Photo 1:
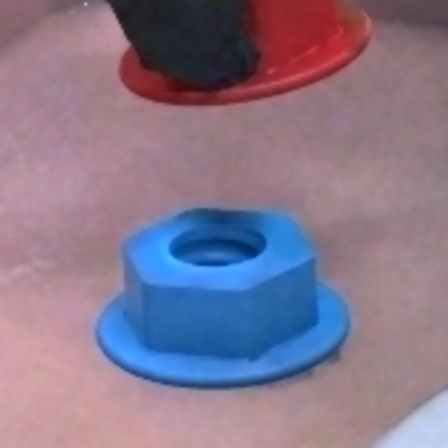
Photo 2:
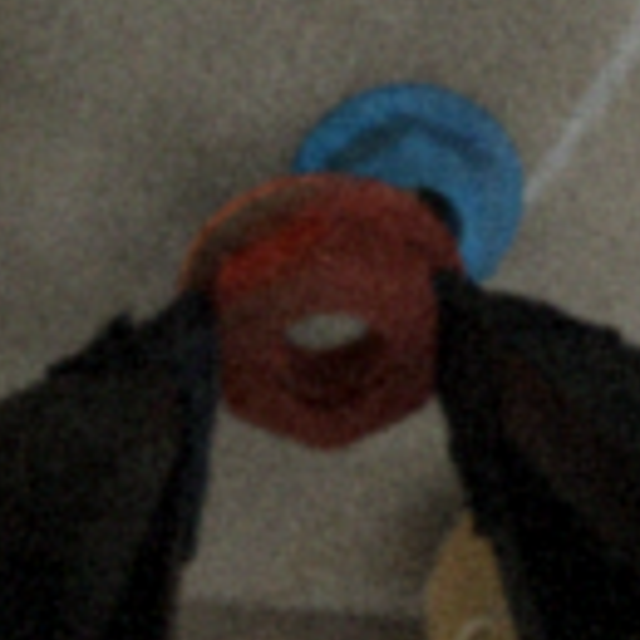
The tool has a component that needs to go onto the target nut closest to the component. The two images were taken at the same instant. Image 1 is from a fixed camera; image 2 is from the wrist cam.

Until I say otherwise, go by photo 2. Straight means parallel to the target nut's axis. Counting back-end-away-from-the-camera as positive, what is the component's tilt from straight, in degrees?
7 degrees
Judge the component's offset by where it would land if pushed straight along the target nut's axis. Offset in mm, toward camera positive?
3.6 mm
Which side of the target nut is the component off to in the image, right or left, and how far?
Left, 12.8 mm
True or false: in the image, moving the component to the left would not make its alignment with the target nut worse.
False
